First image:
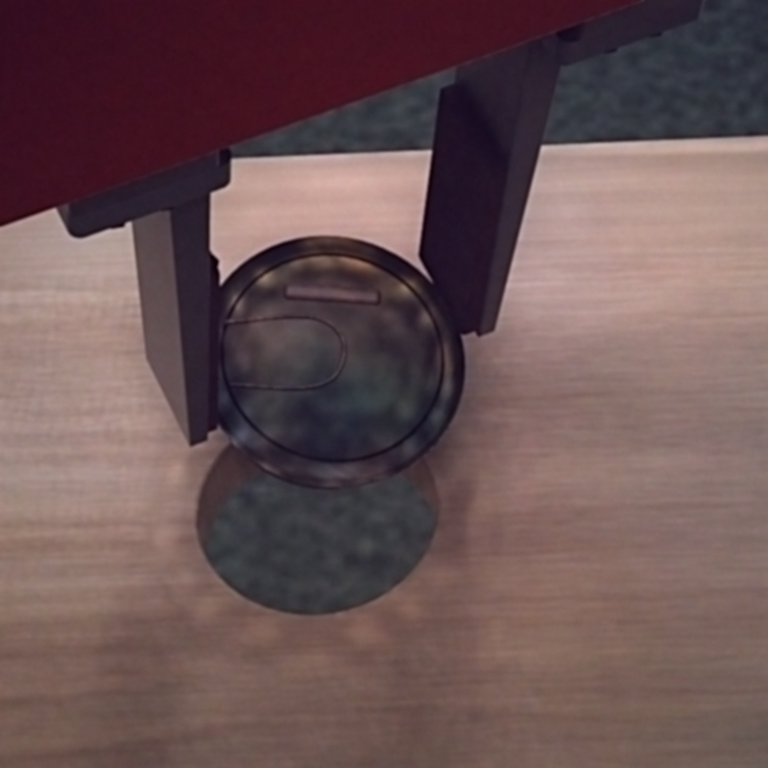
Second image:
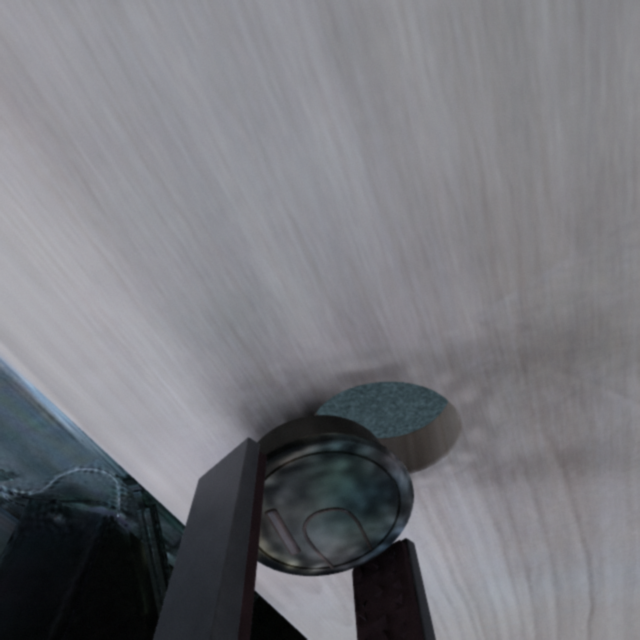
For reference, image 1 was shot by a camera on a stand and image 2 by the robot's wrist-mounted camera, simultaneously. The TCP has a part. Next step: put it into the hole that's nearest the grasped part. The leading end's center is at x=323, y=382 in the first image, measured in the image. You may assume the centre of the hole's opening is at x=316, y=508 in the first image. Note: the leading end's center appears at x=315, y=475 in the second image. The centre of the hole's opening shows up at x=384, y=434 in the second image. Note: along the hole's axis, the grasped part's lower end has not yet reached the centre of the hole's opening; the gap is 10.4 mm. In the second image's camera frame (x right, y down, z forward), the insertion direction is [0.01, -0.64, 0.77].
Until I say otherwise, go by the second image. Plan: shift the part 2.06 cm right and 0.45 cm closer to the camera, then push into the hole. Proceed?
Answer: No. Tilt the part's rear end 9° left and 15° farther from the camera, pivoting on its leading end. Then make that move, and slide it straight in.
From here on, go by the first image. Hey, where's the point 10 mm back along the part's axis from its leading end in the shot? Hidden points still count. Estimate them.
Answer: x=329, y=363
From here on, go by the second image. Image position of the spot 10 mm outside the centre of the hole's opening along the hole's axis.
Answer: x=387, y=463
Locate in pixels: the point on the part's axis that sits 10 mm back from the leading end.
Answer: x=319, y=500
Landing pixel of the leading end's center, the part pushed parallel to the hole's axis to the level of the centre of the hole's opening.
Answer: x=316, y=445
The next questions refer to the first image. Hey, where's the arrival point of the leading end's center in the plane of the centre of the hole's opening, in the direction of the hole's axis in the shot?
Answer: x=328, y=413
